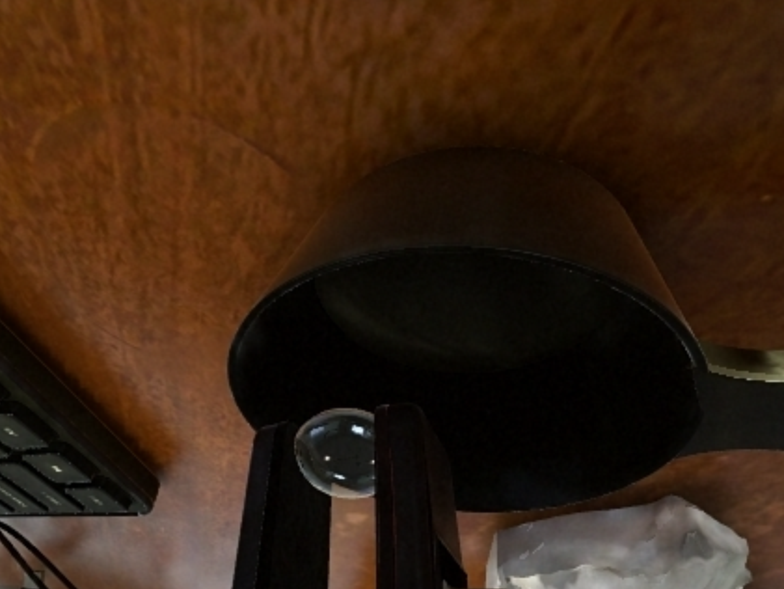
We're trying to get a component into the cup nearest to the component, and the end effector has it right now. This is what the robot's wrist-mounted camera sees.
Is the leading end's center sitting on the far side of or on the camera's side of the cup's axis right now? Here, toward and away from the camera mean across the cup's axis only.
Camera's side
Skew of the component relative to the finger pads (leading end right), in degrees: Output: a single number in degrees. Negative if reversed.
1
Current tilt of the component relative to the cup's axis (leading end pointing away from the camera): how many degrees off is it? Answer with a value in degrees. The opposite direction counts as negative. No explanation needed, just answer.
10
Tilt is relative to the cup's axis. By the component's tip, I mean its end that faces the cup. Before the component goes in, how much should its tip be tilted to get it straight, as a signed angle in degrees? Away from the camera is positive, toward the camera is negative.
-10°
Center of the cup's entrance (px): [440, 412]
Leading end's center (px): [350, 437]
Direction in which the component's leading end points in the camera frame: [0.09, -0.62, 0.78]
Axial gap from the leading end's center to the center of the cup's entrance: 11.2 mm
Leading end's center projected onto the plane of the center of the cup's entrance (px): [364, 384]
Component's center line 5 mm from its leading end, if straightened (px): [344, 463]
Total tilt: 11°
